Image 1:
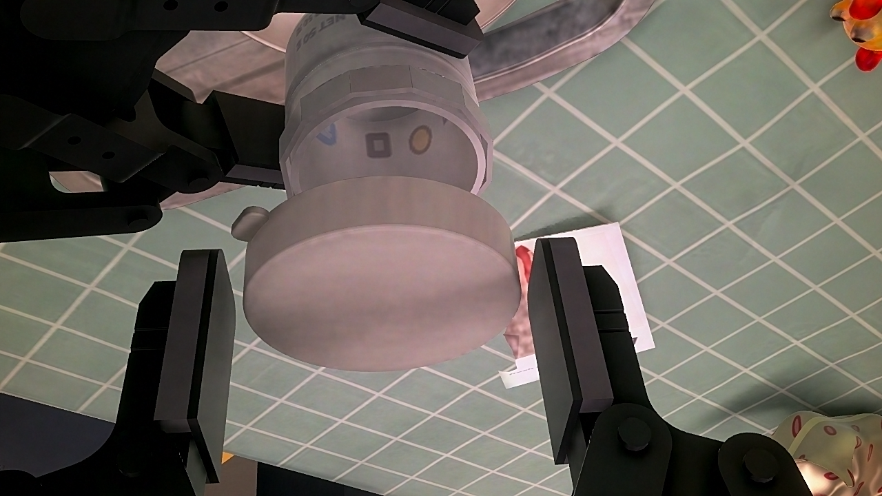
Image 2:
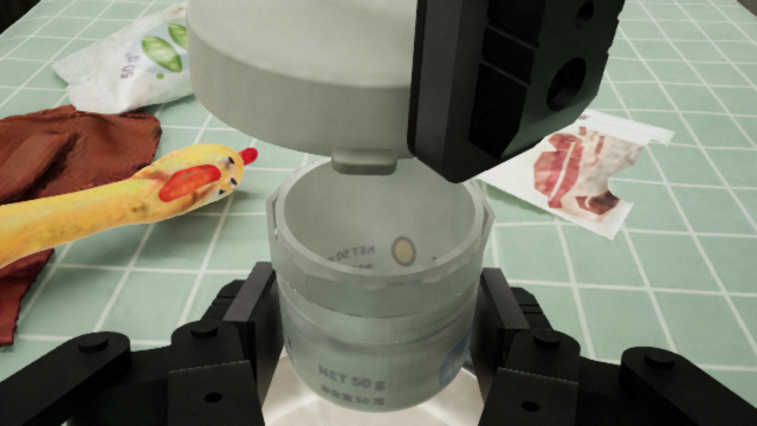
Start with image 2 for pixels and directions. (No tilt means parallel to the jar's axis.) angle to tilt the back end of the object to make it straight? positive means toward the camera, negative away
+2°
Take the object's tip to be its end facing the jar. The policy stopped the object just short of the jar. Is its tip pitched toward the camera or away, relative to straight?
Its tip is pitched toward the camera.
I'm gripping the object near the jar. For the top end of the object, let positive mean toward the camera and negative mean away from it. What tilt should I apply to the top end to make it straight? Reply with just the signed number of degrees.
2
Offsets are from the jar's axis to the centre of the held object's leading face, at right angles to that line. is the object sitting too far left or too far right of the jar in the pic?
too far left
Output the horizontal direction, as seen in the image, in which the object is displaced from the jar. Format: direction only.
left
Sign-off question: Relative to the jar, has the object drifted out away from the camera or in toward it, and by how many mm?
In toward the camera, 11.4 mm
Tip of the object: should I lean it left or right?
Right.
